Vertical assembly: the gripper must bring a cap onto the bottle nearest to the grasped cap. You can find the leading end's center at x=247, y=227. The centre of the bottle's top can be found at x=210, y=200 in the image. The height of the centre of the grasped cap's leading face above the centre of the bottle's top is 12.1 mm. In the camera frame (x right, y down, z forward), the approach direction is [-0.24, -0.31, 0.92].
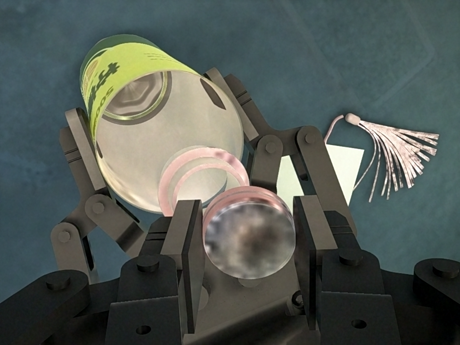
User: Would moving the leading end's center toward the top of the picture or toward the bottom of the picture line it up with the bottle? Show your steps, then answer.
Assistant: Leading end at x=247, y=227, bottle at x=210, y=200
Gap along the axis ≈ 12.1 mm
Pushed straight on, it lands at x=237, y=212
Its miss has a component of 14.7 px toward the bottom of the picture
Scale that way ≈ 2.85 px/mm
Offset = 14.7 / 2.85 = 5.2 mm
Final answer: up
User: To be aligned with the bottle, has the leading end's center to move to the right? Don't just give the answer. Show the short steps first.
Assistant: Leading end at x=247, y=227, bottle at x=210, y=200
Gap along the axis ≈ 12.1 mm
Pushed straight on, it lands at x=237, y=212
Its miss has a component of 27.2 px to the right
Scale that way ≈ 3.01 px/mm
Offset = 27.2 / 3.01 = 9.0 mm
Final answer: no
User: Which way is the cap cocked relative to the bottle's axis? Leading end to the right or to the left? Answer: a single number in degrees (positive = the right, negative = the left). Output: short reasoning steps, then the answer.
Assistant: Leading end at x=247, y=227
10 mm back along its center line: x=248, y=244
If it were straight, that would be at x=257, y=241
The difference has a component of 8.8 px to the left
At about 3.33 px/mm, that's 8.8 / 3.33 = 2.6 mm
Its rear end leans asin(2.6 / 10) = 15° that way, so its leading end points to the right
Final answer: 15
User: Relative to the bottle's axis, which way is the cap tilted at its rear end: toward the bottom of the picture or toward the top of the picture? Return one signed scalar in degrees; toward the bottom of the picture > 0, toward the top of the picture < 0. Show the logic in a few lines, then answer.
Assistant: Leading end at x=247, y=227
10 mm back along its center line: x=248, y=244
If it were straight, that would be at x=257, y=241
The difference has a component of 2.7 px toward the bottom of the picture
At about 3.12 px/mm, that's 2.7 / 3.12 = 0.9 mm
Its rear end leans asin(0.9 / 10) = 5° that way, so its leading end points toward the top of the picture
Final answer: 5
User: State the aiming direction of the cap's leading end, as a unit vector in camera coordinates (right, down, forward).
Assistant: [0.02, -0.40, 0.92]
